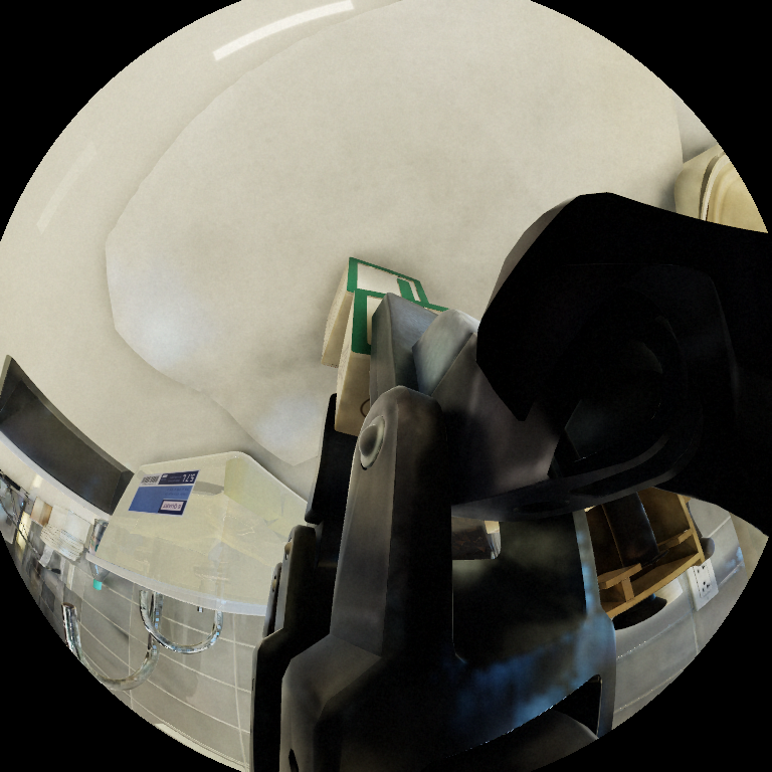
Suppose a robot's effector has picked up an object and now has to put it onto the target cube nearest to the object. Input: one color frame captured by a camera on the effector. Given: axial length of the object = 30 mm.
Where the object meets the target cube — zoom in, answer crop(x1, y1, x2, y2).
crop(250, 180, 540, 470)
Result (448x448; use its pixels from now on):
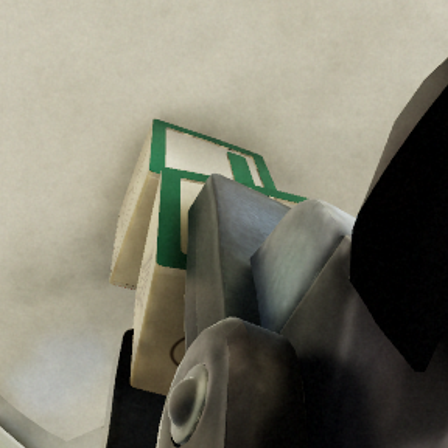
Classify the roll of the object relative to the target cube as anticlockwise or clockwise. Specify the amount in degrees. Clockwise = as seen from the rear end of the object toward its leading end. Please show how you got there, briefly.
Across its leading end, its midline runs from [147, 232] to [287, 258]
Matched to the target cube, that would run from [150, 224] to [283, 265]
So it's rolled about 8° anticlockwise
So: anticlockwise, 8°
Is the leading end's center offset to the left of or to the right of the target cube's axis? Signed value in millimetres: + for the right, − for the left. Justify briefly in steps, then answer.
Leading end at [219, 245], target cube at [193, 250]
Gap along the axis ≈ 2.8 mm
Pushed straight on, it lands at [218, 237]
Its miss has a component of 26.1 px to the right
Scale that way ≈ 4.78 px/mm
Offset = 26.1 / 4.78 = 5.5 mm
So: +5.5
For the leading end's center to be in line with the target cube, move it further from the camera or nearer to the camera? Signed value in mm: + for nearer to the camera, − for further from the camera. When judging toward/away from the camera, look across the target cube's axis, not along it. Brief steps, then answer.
Leading end at [219, 245], target cube at [193, 250]
Gap along the axis ≈ 2.8 mm
Pushed straight on, it lands at [218, 237]
Its miss has a component of 9.7 px nearer to the camera
Scale that way ≈ 3.81 px/mm
Offset = 9.7 / 3.81 = 2.5 mm
So: -2.5
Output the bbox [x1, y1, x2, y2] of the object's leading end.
[136, 166, 313, 308]
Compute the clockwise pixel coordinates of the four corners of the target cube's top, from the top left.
[148, 170], [288, 215], [228, 312], [108, 284]
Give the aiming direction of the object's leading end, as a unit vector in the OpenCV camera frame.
[-0.06, -0.70, 0.72]
